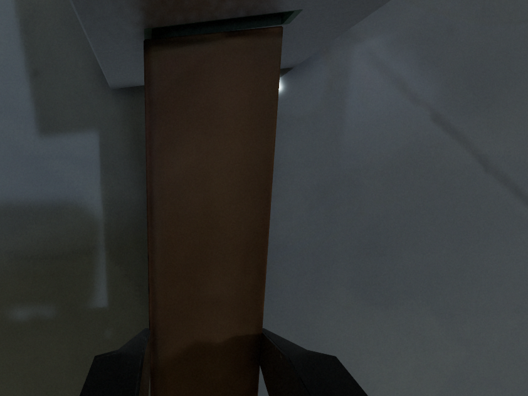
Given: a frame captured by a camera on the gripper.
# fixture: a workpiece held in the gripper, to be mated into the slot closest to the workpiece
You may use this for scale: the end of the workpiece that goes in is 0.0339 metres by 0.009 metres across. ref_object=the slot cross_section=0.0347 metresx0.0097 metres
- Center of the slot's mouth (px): (219, 26)
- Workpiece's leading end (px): (212, 34)
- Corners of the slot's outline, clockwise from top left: (151, 28), (295, 10), (282, 24), (151, 40)
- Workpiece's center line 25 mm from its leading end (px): (209, 139)
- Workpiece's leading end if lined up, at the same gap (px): (220, 33)
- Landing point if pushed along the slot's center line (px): (211, 26)

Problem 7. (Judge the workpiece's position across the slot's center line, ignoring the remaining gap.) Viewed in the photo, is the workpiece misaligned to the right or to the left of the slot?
Left

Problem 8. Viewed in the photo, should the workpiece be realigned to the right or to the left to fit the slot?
Right

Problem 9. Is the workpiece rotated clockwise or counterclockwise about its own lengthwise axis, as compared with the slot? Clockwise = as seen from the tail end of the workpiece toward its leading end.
Counterclockwise

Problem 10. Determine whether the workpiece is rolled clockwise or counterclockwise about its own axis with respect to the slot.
Counterclockwise

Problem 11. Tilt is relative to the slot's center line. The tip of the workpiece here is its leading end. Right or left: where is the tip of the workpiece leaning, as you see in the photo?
right

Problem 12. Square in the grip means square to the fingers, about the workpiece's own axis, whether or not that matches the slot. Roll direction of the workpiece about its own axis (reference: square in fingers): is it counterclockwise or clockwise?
Counterclockwise

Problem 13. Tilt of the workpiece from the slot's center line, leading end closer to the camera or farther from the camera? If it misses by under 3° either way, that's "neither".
neither

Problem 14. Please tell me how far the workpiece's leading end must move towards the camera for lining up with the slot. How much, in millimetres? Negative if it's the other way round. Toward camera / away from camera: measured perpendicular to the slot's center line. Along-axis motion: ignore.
-0.5
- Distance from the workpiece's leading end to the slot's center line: 2.1 mm
